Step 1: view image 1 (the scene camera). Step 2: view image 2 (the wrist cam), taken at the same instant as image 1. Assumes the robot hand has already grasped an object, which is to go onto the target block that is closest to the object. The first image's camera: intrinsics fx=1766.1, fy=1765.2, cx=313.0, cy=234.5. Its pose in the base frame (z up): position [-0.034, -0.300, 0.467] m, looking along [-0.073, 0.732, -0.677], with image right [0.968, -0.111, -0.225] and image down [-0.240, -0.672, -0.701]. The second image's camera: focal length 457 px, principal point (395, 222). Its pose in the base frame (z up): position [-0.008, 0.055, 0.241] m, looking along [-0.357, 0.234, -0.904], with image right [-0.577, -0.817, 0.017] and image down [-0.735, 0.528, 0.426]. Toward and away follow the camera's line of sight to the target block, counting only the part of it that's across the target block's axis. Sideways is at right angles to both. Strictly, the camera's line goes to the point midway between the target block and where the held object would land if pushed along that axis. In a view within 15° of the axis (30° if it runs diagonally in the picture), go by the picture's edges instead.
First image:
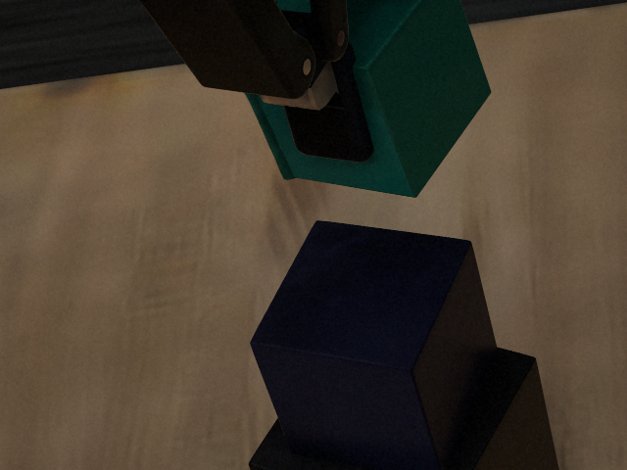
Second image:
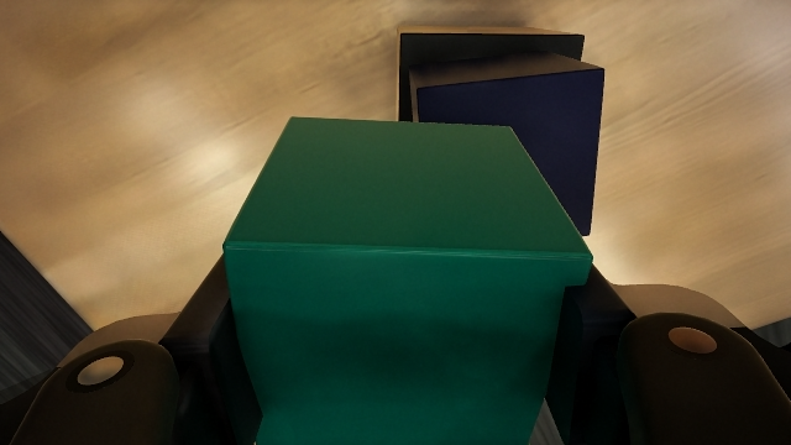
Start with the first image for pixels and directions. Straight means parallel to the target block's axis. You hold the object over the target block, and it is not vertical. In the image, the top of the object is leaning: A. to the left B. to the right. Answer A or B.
A
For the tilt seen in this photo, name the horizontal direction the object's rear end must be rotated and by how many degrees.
Right, 5.2°
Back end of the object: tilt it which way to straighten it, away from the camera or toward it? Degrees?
Toward the camera, 4.1°
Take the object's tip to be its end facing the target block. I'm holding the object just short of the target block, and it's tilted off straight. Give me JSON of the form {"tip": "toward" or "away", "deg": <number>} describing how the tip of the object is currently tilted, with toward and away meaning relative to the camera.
{"tip": "toward", "deg": 4.1}
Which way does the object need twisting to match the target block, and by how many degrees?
Counterclockwise, 8.7°
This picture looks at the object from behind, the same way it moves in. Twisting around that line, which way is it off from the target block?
Clockwise.
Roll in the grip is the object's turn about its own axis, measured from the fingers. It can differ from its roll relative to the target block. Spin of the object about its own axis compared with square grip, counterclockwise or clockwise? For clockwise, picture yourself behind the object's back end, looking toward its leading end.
Clockwise
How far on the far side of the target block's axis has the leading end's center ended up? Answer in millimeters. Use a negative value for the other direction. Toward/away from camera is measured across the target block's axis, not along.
26.8
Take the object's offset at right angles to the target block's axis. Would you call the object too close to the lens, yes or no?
No
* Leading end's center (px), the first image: (386, 136)
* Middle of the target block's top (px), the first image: (361, 290)
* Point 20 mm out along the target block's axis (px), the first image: (345, 240)
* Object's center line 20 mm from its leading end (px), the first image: (364, 80)
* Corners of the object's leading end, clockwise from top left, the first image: (360, 77), (493, 92), (415, 201), (280, 179)
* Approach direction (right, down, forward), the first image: [0.23, 0.70, 0.68]
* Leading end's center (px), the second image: (396, 217)
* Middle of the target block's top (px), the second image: (510, 168)
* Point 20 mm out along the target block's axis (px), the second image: (530, 194)
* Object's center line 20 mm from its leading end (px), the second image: (398, 273)
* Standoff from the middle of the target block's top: 29.3 mm
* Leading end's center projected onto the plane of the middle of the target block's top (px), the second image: (394, 174)
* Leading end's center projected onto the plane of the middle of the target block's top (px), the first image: (406, 210)
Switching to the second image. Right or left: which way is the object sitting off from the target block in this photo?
left
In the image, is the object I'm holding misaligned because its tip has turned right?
Yes
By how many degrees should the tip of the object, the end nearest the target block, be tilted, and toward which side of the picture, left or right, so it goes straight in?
2.6° to the left
